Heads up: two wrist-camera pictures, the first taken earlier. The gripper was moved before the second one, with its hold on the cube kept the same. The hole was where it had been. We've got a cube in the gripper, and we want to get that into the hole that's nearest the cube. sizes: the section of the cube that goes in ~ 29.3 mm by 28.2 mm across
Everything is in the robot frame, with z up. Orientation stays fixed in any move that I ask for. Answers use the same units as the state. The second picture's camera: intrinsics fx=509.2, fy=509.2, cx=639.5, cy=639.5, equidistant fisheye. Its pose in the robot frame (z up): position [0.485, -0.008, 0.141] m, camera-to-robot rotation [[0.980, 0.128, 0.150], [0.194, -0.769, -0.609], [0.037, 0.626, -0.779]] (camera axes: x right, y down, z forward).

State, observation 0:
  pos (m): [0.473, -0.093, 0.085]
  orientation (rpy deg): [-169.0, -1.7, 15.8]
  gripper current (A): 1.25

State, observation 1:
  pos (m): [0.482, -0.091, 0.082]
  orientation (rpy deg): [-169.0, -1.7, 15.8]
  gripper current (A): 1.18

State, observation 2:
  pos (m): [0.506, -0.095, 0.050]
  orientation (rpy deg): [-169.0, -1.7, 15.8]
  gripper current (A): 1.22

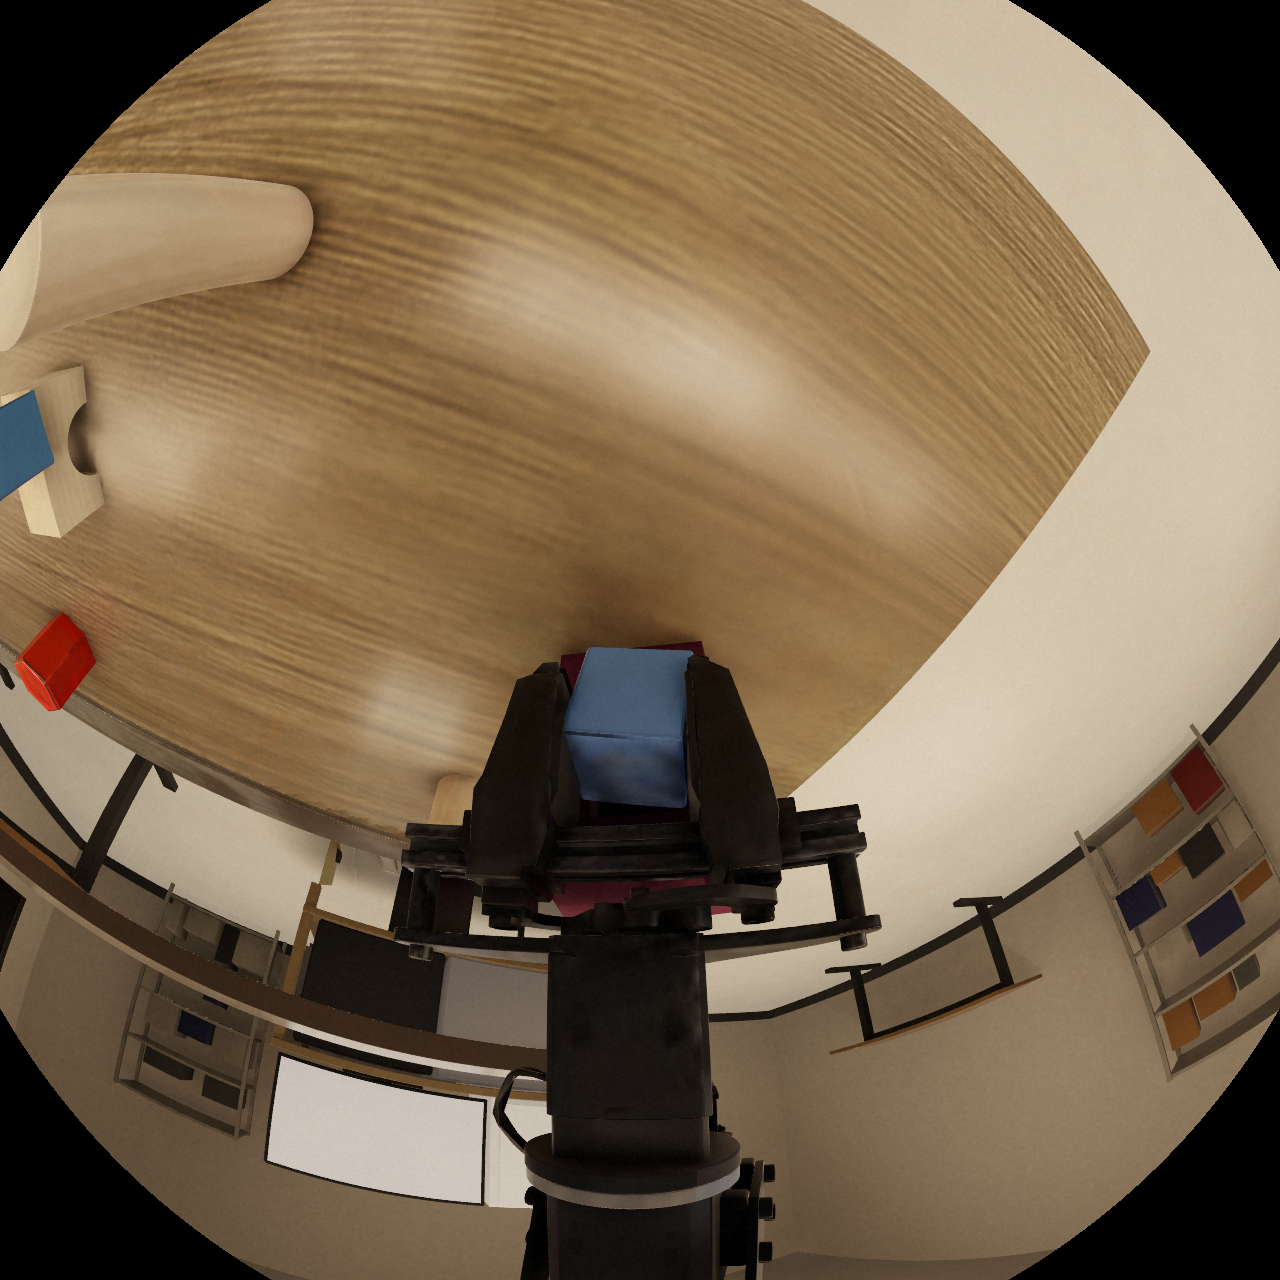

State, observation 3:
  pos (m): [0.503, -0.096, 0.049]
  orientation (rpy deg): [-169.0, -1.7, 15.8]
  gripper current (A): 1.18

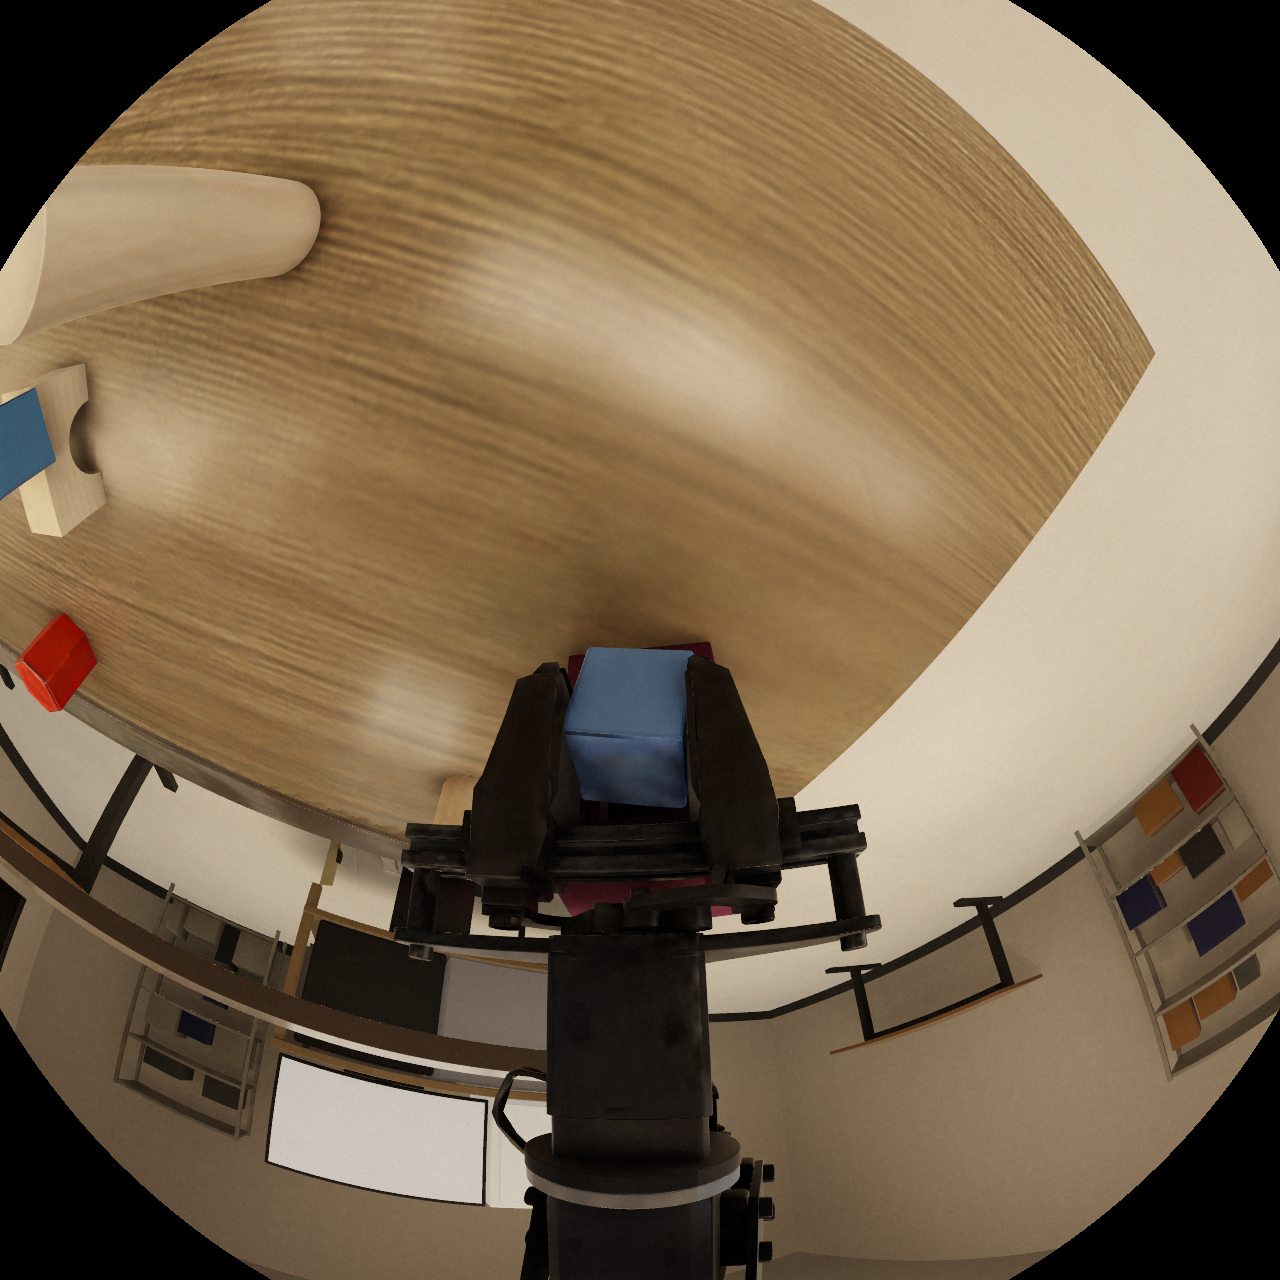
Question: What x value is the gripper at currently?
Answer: 0.503 m

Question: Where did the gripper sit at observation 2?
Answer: [0.506, -0.095, 0.050]

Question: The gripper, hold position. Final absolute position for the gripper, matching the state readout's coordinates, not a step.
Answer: [0.503, -0.096, 0.049]
